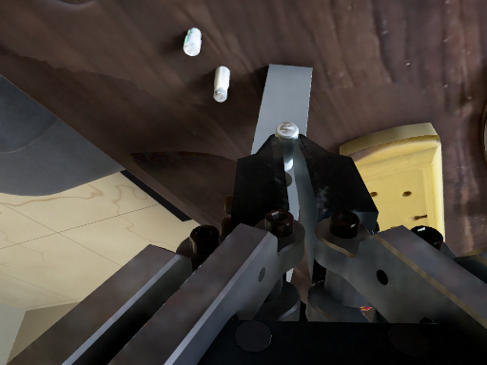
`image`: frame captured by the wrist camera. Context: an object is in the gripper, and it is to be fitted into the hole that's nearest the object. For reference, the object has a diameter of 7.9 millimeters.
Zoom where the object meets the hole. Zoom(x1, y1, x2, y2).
zoom(230, 110, 360, 240)
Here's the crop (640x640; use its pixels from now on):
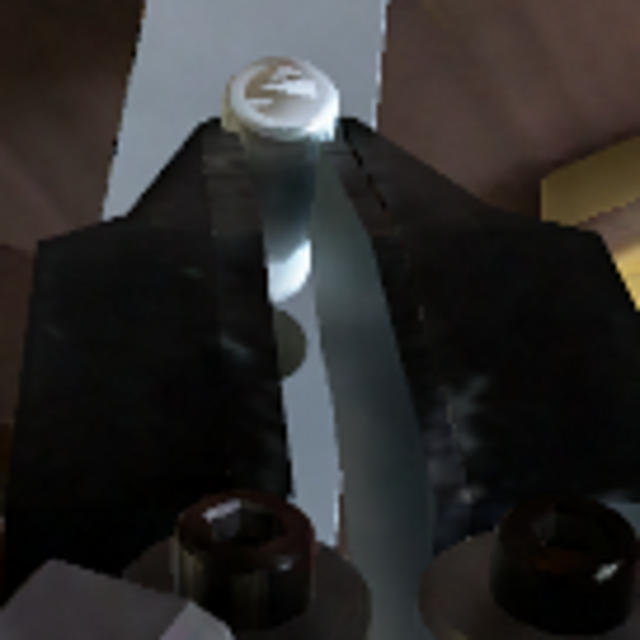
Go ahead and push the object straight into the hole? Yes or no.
No. Shift the object 6.5 mm further from the camera. Then slide it straight in.
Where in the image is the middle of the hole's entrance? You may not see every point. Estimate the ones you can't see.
(256, 343)
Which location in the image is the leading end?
(264, 272)
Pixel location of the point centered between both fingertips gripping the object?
(268, 144)
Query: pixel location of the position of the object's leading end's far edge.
(267, 238)
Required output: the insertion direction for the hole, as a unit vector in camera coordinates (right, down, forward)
[0.02, 0.58, 0.81]
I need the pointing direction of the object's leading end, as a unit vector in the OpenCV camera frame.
[0.03, 0.60, 0.80]
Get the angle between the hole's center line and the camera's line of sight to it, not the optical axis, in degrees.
37°
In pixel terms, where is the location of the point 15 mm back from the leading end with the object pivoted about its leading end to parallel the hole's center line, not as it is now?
(279, 139)
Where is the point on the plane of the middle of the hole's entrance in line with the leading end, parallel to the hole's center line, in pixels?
(249, 404)
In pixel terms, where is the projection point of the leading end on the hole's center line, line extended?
(272, 208)
